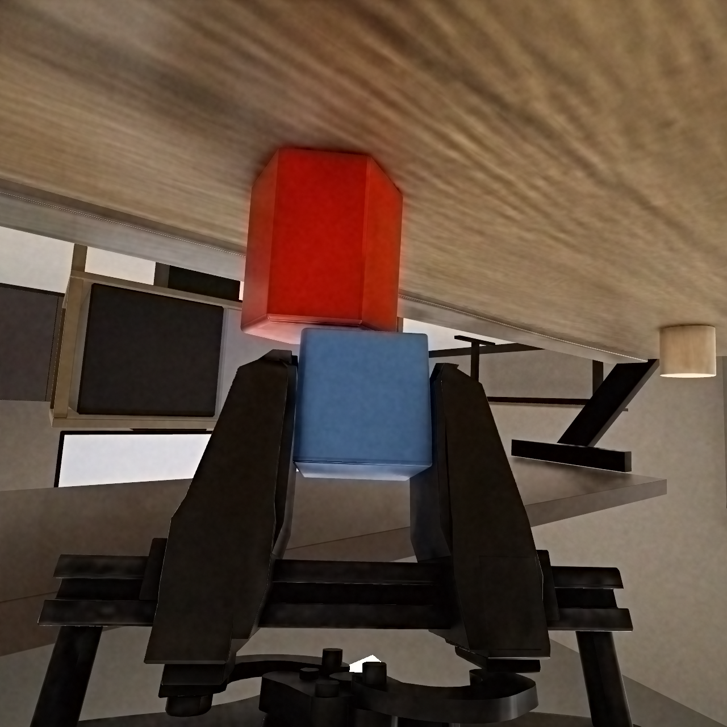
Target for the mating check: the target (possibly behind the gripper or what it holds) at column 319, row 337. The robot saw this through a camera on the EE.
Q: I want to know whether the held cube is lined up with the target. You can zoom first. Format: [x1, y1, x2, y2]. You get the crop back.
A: [120, 230, 540, 650]
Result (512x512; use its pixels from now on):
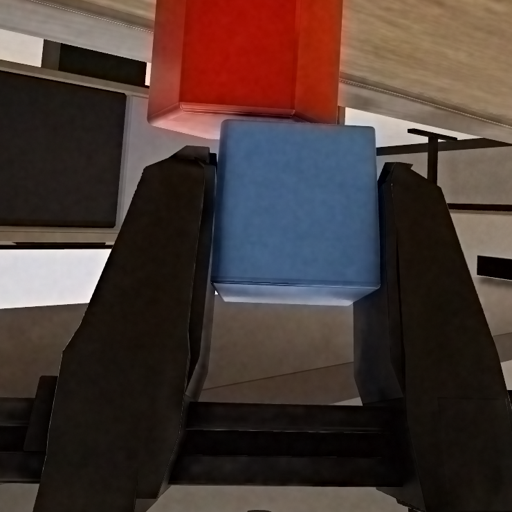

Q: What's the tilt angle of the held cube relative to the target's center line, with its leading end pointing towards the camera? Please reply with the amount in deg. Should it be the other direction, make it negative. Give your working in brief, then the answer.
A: If it were straight, the held cube would be seen about 83° from end-on
It's seen about 68° from end-on
Its rear end leans 83 - 68 = 15° towards the camera, so its leading end points away from the camera
Answer: -15

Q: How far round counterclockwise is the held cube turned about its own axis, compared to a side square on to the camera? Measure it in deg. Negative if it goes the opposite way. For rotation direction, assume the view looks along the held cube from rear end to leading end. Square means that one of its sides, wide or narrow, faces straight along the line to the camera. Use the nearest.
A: -3

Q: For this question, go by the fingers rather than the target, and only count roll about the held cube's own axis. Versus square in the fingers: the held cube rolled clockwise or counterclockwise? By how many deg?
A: Counterclockwise, 3 degrees

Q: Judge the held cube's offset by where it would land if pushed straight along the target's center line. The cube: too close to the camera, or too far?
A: Too close

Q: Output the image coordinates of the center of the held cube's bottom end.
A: [293, 152]

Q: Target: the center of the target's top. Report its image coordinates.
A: [242, 130]

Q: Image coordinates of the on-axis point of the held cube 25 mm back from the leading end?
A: [289, 274]

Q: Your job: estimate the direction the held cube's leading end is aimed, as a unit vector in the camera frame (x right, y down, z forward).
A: [0.03, -0.93, 0.36]

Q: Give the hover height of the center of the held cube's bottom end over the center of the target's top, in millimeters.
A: 5.2 mm

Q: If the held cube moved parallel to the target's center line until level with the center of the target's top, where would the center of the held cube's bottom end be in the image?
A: [295, 127]

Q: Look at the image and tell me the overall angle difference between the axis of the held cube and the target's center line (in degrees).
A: 16 degrees
